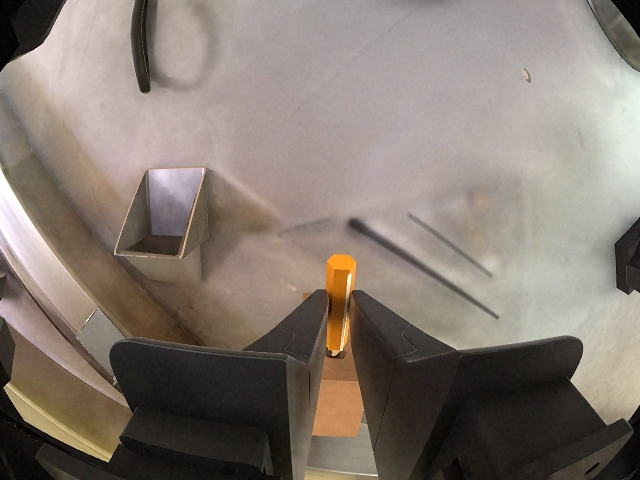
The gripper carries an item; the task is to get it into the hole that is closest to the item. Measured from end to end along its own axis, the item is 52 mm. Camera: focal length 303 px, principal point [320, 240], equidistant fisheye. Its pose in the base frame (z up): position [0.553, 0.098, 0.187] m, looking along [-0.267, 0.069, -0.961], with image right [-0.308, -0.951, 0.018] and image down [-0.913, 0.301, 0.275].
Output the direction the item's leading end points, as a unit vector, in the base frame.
[-0.91, 0.32, -0.26]

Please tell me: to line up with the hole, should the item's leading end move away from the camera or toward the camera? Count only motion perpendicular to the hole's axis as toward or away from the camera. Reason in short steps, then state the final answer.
Leading end at [333, 356], hole at [335, 352]
Gap along the axis ≈ 6.9 mm
Pushed straight in, it lands at [332, 367]
Its miss has a component of 15.4 px toward the camera
Scale that way ≈ 1.28 px/mm
Offset = 15.4 / 1.28 = 12.0 mm
Answer: Away

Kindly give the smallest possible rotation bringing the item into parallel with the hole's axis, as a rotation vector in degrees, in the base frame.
[6, 14, -3]

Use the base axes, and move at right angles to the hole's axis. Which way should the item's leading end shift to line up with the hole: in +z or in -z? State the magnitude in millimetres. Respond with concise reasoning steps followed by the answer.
Move right ≈ 0.8 mm, along [-0.37, -0.92, 0.13]
Move away from the camera ≈ 12.0 mm, along [-0.05, -0.12, -0.99]
z: 0.8 × 0.13 + 12.0 × -0.99 = -11.8 mm
Answer: -z, 11.8 mm

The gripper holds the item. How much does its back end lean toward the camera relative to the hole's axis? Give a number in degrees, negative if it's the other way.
+16
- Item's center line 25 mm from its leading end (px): [337, 318]
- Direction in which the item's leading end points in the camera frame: [-0.02, 0.85, 0.52]
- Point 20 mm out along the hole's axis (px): [340, 318]
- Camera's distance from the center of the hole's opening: 15.2 cm
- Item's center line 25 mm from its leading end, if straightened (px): [339, 308]
